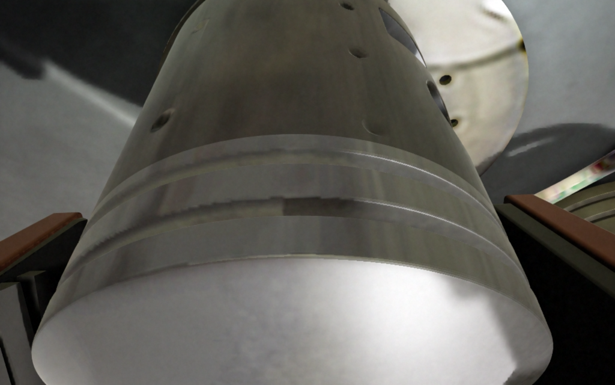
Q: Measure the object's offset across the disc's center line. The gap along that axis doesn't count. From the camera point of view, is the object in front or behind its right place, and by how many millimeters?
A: In front, 18.4 mm

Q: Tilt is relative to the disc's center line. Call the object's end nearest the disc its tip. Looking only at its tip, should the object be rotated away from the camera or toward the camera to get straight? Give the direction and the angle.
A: Toward the camera, 5°

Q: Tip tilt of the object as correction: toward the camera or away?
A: As correction, the tip should be tilted 5° toward the camera.

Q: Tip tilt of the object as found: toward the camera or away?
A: As found, the tip is tilted 5° away from the camera.

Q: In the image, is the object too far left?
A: Yes

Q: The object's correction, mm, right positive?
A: 9.8 mm

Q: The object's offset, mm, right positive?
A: -9.8 mm
